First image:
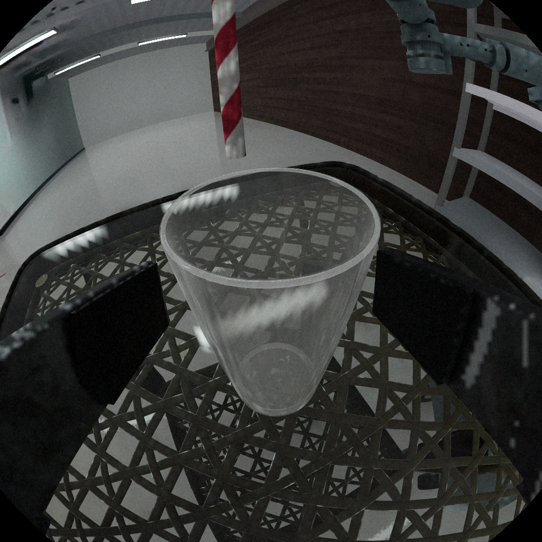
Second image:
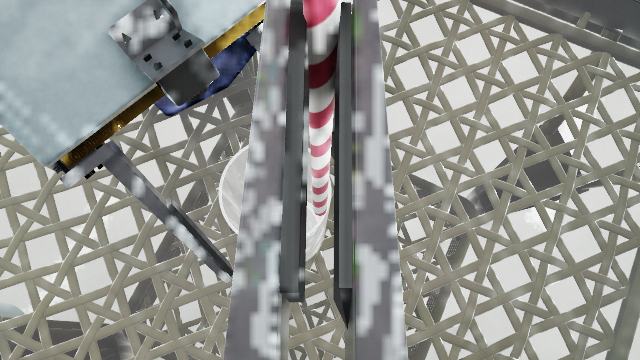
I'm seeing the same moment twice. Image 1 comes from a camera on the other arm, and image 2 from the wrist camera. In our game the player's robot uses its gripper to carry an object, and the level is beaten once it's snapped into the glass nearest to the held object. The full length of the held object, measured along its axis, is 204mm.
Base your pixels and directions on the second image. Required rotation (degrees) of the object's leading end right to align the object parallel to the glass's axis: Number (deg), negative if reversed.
0.1

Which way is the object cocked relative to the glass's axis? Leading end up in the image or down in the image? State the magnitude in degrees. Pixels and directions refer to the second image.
Down, 0.6°

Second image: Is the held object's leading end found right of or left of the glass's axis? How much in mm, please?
Right, 23.0 mm

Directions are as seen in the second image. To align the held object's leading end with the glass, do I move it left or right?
Left

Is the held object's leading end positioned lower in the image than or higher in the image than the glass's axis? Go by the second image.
Lower

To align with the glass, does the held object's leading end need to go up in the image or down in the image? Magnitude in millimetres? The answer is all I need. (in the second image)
Up, 11.2 mm

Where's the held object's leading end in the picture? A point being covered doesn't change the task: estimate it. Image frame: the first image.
(236, 156)

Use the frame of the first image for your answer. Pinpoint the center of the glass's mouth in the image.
(269, 202)

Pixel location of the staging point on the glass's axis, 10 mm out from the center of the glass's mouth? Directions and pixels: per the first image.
(267, 166)

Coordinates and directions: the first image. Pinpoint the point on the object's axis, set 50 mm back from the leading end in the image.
(223, 10)

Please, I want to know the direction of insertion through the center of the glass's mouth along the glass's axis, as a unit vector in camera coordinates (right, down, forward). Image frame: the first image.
[0.03, 0.72, 0.69]

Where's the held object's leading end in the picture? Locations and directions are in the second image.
(320, 209)

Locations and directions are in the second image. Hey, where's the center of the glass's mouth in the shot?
(274, 190)

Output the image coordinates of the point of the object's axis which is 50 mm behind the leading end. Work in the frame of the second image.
(320, 181)

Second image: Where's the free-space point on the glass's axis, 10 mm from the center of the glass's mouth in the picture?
(273, 185)

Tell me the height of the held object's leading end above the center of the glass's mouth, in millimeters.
6.5 mm

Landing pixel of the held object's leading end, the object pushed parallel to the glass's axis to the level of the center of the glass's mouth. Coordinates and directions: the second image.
(320, 212)

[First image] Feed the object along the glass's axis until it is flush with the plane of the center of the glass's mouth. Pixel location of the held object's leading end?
(238, 173)

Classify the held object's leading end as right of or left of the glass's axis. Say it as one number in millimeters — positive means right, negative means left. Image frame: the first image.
-8.5

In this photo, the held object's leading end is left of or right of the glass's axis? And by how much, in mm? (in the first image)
Left, 8.5 mm

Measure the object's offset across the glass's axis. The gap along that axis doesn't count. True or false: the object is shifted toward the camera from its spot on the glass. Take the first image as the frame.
False
